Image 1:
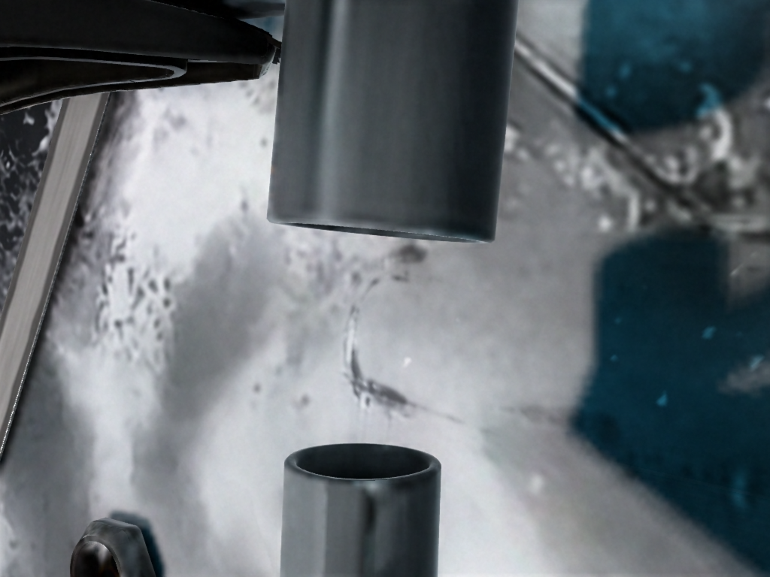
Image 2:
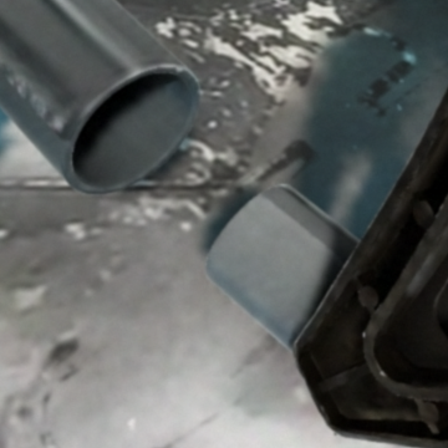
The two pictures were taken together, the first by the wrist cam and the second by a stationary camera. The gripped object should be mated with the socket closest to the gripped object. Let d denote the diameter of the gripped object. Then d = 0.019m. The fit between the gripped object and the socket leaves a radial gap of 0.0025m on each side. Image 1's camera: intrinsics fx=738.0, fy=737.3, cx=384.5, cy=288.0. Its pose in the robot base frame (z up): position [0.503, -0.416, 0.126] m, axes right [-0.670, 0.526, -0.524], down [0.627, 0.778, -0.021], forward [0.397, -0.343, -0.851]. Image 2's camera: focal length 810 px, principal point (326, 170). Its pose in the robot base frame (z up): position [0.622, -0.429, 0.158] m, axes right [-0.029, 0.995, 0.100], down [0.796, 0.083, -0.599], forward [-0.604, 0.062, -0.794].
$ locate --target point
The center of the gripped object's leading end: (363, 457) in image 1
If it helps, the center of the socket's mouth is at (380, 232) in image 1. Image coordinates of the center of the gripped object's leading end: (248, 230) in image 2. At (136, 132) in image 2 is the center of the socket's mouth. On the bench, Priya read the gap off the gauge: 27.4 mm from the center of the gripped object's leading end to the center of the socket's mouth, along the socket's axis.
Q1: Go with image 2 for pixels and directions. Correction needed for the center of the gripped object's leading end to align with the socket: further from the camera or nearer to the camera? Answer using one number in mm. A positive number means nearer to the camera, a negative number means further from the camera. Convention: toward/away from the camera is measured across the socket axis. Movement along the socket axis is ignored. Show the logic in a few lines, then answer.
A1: Image 2: leading end at (248, 230), socket at (136, 132)
Image 1: leading end at (363, 457), socket at (380, 232)
Let g be the gap along the axis, d the offset away from image 2's camera, and s the offset to the right in image 2
s ≈ 1.9 mm
In image 2 it looks 22.6 mm out along the axis: 0.84 g + 0.55 d = 22.6
In image 1 it looks 0.6 mm across the axis (right is positive): 0.82 d + 0.57 s = 0.6
Solving: g = 27.3 mm, d = -0.6 mm
Answer: -0.6
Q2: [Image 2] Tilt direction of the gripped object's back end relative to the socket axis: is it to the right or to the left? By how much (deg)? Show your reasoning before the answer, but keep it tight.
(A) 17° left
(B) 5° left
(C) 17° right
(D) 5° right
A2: Leading end at (248, 230)
10 mm back along its center line: (295, 269)
If it were straight, that would be at (290, 274)
The difference has a component of 6.3 px to the right
At about 6.68 px/mm, that's 6.3 / 6.68 = 0.9 mm
Its back end leans asin(0.9 / 10) = 5° that way, so its leading end points to the left
Answer: D
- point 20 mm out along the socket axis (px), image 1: (364, 393)
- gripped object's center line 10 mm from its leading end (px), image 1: (360, 539)
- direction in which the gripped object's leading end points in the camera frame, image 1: [0.03, -1.00, 0.02]
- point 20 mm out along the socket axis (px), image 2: (210, 209)
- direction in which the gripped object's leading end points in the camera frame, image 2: [-0.75, -0.56, 0.35]
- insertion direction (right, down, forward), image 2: [-0.68, -0.63, 0.37]
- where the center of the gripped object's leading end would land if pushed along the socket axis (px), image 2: (142, 123)
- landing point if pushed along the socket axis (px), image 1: (385, 232)
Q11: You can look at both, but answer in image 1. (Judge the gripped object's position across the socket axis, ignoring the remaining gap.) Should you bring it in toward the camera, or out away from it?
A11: Out away from it
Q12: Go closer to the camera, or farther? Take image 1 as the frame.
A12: Farther.
